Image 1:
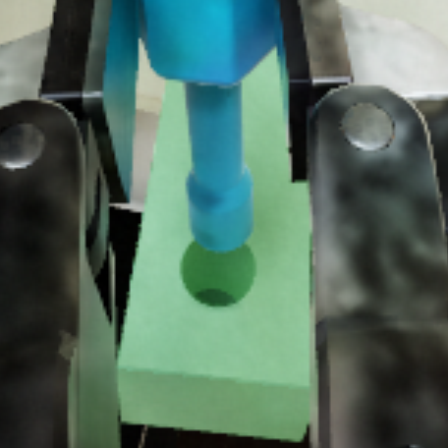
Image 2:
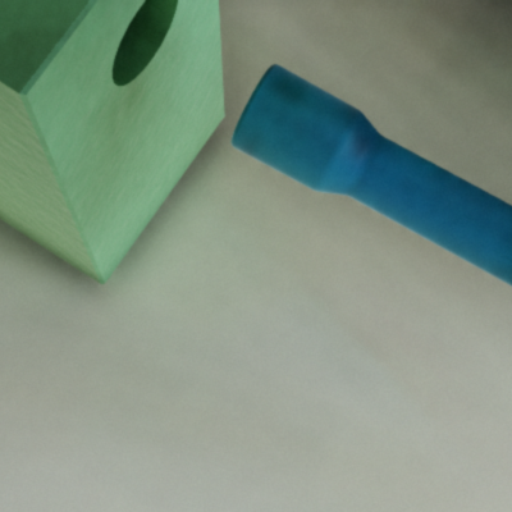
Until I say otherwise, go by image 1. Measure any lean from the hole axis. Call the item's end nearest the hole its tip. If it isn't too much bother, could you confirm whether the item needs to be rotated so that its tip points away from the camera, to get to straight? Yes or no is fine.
Yes
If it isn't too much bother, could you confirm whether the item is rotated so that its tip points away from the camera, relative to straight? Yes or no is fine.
No
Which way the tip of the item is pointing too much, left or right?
It points too much to the right.
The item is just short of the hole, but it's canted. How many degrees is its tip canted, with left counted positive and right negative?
-5.4°
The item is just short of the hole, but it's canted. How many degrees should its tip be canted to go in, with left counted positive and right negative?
+5.4°
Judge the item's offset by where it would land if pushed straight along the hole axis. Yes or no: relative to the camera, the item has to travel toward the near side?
Yes
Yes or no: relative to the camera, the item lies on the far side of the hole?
Yes
